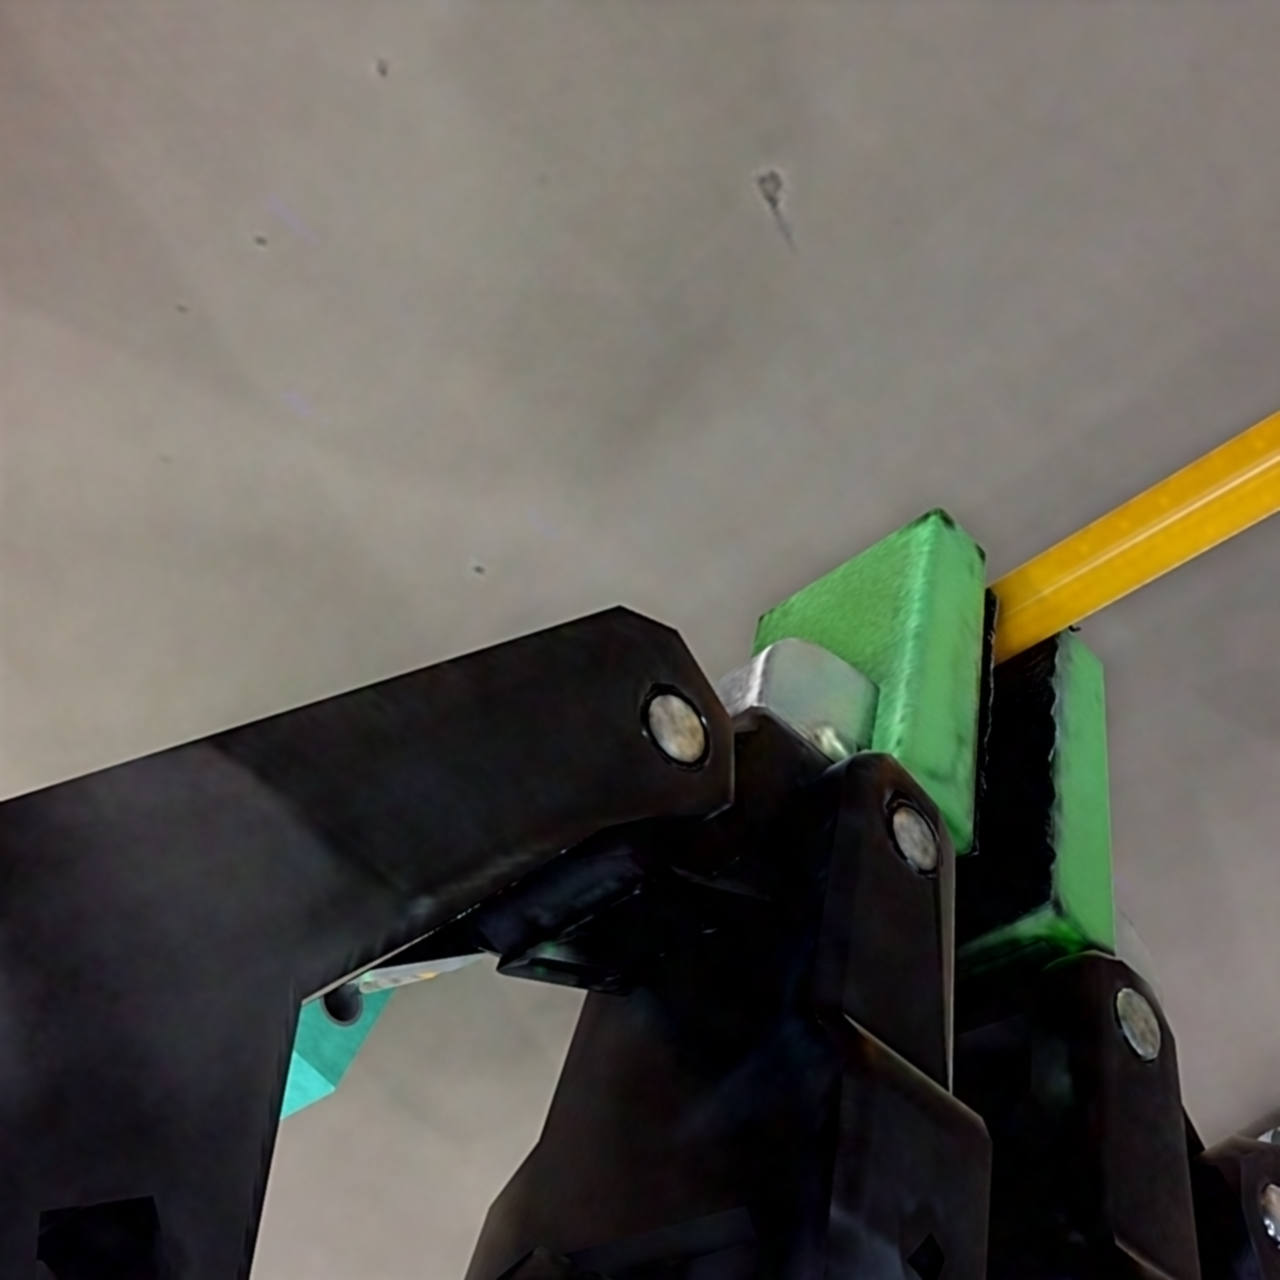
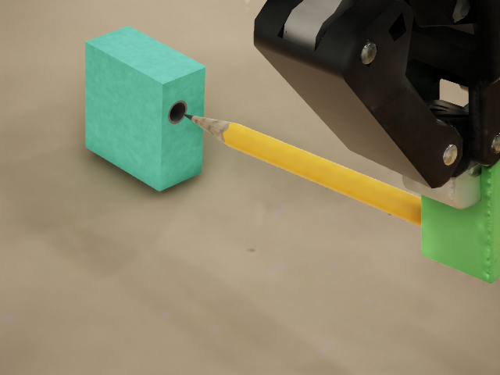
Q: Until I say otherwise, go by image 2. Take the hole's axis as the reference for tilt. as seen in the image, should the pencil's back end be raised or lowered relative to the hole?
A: it should be lowered.
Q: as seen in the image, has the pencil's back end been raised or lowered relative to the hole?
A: it's been raised.
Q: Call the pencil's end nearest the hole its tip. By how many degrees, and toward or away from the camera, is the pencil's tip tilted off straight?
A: 2 degrees, away from the camera.
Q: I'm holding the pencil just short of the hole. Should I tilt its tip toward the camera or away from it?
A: Toward the camera.
